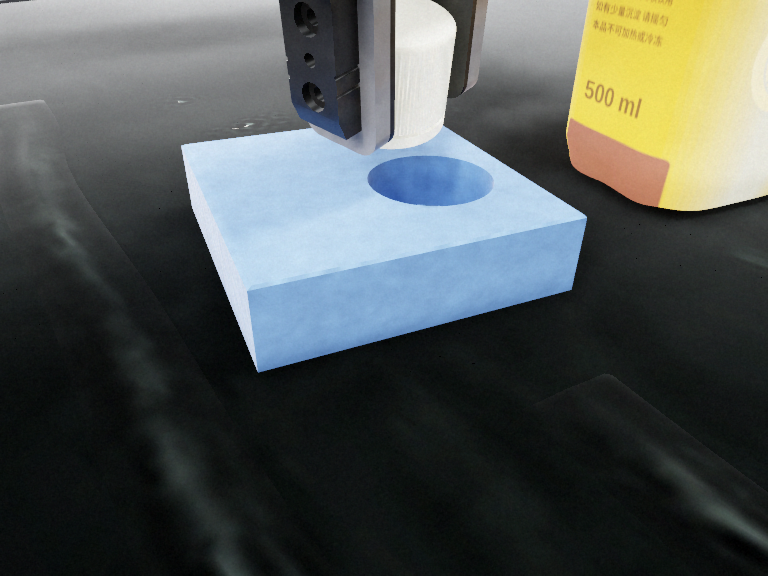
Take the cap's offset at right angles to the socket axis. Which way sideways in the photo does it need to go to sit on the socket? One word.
right

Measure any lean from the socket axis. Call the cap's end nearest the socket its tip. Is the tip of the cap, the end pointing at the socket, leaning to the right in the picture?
No

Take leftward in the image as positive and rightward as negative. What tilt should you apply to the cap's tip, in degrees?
-3°

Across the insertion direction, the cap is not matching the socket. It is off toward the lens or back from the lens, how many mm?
Back from the lens, 9 mm.

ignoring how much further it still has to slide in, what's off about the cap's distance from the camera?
it's too far

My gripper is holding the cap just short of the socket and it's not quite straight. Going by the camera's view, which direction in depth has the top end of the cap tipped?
Toward the camera

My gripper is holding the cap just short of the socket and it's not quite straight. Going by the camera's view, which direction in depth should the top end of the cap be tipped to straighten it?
Away from the camera

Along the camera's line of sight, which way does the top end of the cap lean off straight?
Toward the camera
